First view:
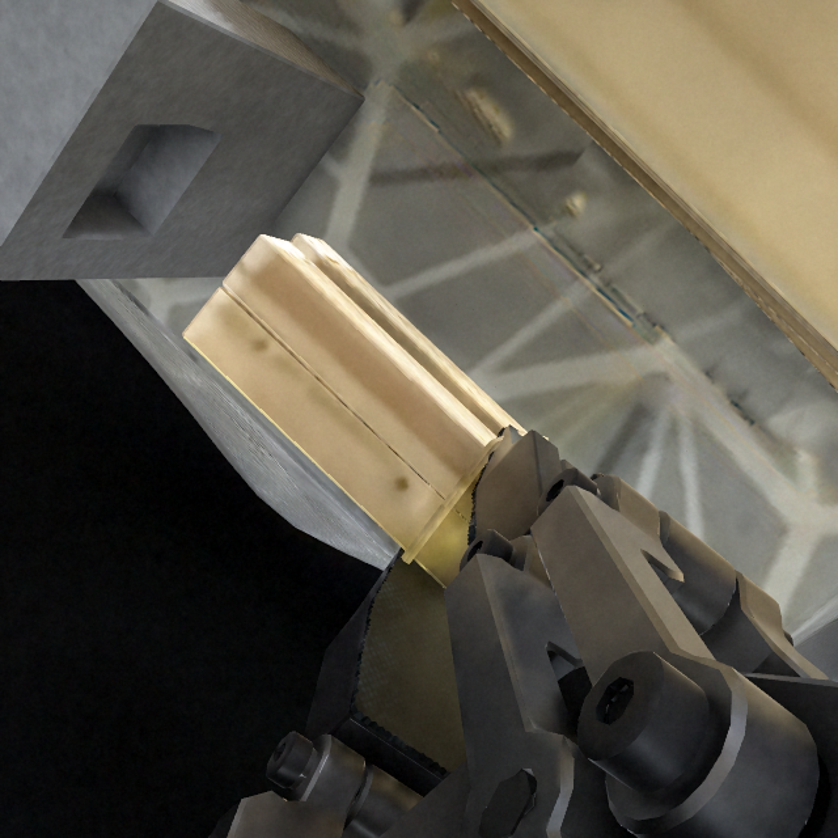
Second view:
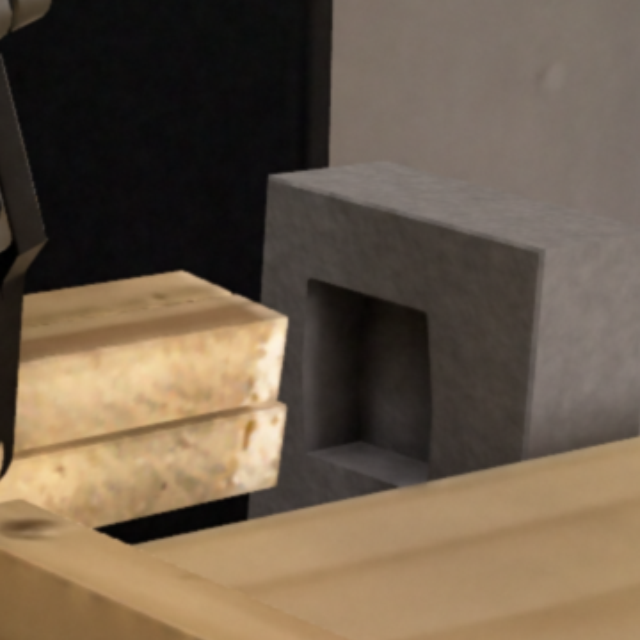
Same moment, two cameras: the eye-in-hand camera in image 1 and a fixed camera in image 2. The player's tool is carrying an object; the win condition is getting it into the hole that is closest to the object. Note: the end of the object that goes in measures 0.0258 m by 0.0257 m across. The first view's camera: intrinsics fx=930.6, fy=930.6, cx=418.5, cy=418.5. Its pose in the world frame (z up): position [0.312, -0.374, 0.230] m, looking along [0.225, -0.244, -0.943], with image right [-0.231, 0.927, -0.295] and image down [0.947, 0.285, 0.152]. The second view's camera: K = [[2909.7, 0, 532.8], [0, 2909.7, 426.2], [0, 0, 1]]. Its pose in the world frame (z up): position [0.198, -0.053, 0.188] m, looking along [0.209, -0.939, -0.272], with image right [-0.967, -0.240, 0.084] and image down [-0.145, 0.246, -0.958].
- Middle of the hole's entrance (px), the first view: (146, 183)
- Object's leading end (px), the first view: (253, 283)
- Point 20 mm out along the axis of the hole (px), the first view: (216, 250)
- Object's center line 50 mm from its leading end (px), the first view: (448, 467)
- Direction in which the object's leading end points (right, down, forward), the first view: [-0.72, -0.68, 0.12]
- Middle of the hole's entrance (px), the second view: (366, 385)
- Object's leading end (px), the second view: (231, 376)
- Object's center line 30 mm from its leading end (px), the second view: (77, 405)
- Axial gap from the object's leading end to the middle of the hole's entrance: 32.5 mm
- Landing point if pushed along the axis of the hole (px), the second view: (382, 347)
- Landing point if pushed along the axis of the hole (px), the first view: (133, 168)
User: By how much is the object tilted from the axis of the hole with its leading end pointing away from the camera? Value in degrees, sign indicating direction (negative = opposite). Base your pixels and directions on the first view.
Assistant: 0
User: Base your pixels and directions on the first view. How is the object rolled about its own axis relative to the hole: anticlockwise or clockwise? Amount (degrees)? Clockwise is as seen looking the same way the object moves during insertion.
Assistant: Clockwise, 5°
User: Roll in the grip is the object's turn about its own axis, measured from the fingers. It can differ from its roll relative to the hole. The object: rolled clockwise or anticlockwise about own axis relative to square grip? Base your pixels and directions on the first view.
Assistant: Clockwise
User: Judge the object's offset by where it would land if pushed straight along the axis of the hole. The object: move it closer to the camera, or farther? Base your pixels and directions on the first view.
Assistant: Farther
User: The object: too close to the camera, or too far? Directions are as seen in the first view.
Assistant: Too close
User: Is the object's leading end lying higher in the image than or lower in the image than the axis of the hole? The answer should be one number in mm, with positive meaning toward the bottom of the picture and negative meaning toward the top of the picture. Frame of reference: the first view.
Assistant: -0.4
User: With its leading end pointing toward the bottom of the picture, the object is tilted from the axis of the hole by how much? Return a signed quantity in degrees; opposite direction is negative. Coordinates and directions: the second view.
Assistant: 0
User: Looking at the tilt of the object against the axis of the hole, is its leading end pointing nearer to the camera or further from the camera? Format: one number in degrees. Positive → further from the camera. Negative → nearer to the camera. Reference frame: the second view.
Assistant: 0
